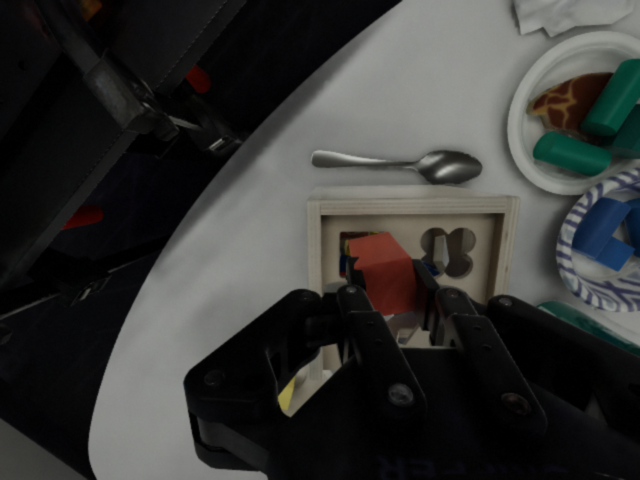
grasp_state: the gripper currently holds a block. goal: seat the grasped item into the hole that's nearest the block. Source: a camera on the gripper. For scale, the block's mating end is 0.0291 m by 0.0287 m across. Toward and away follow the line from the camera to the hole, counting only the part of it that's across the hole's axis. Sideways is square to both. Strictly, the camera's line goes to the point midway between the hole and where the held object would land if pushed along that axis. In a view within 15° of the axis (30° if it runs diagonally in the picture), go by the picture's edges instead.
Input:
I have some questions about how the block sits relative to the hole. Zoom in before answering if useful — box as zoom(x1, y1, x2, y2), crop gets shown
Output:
zoom(300, 210, 410, 320)
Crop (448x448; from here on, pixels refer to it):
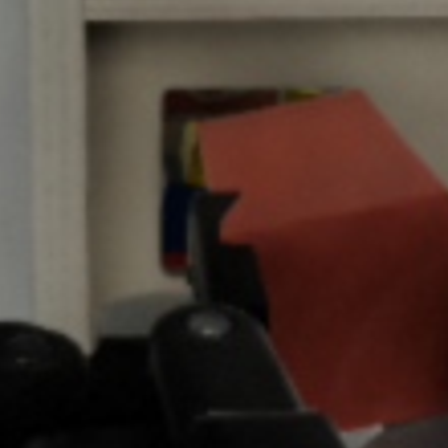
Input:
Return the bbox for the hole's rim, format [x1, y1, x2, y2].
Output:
[160, 87, 359, 276]
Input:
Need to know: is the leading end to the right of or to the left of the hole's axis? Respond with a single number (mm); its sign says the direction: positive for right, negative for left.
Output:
5.8
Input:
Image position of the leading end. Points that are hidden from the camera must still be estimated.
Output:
(294, 183)
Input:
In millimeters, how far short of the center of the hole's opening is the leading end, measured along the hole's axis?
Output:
8.7 mm
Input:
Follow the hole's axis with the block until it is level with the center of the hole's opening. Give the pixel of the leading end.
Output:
(287, 170)
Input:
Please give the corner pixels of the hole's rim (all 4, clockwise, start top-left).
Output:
(160, 88), (359, 87), (351, 276), (160, 276)
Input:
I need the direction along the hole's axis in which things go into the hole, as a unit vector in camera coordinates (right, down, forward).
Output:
[0.03, -0.23, 0.97]
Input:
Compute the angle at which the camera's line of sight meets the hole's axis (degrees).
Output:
18 deg
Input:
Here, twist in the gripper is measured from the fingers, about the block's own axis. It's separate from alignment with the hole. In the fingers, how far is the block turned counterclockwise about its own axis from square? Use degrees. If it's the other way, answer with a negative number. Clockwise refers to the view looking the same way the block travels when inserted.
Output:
15
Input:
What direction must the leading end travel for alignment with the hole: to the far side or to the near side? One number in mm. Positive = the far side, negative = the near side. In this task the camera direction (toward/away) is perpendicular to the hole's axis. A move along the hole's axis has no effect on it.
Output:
0.2
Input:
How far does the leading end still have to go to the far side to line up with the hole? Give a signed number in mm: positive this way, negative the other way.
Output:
0.2
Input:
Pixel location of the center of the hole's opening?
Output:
(257, 183)
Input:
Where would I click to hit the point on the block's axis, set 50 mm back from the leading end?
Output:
(342, 292)
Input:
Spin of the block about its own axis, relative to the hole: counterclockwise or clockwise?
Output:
counterclockwise
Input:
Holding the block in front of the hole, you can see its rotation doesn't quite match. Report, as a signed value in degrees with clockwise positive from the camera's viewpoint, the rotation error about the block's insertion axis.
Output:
-13 degrees
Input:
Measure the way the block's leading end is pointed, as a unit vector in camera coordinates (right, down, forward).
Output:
[0.04, -0.24, 0.97]
